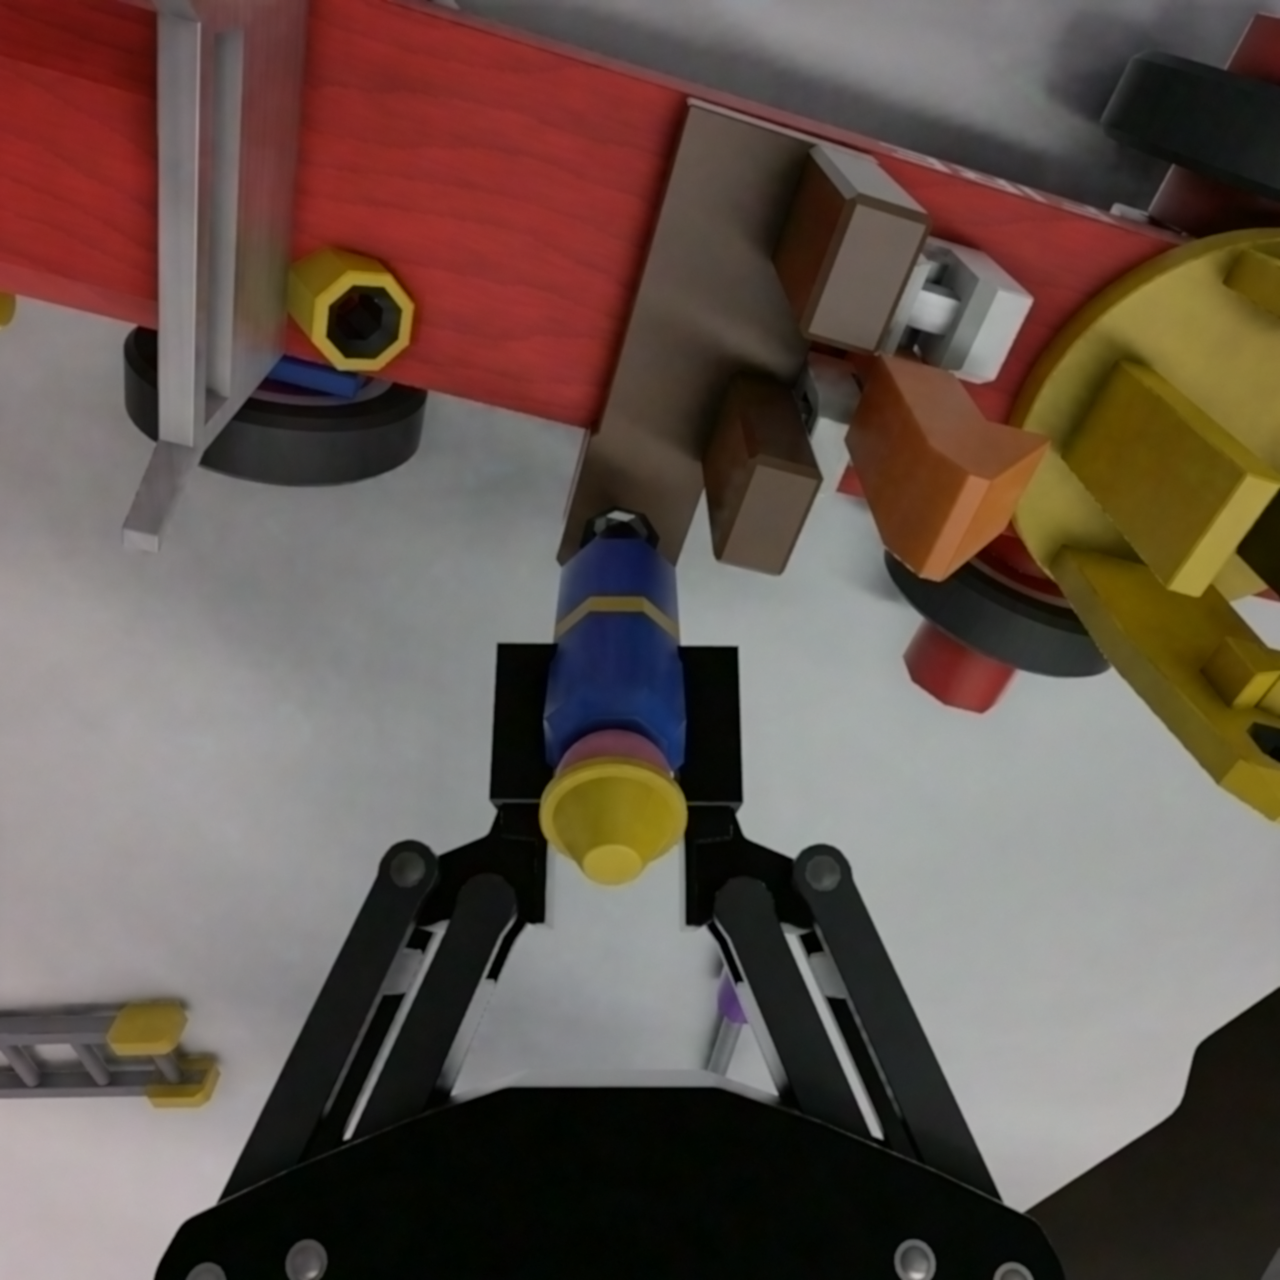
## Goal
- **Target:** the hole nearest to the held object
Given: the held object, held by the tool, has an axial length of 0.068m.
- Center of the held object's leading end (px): x=619, y=532
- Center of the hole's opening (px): x=619, y=542
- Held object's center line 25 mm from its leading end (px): x=617, y=623
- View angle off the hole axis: 30°
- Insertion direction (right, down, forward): [0.00, -0.58, 0.82]
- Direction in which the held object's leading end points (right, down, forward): [0.00, -0.58, 0.82]
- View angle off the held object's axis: 29°
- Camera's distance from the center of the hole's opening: 16.0 cm
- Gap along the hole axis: 2.4 mm
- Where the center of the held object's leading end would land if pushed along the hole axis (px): x=620, y=524
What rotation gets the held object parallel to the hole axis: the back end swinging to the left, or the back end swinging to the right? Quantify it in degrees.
0°
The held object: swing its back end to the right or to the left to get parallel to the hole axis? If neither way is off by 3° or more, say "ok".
ok
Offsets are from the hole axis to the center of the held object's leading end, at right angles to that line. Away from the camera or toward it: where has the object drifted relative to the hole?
Toward it
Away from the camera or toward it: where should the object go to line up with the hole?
Away from it
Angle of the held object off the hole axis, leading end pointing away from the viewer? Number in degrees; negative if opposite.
0
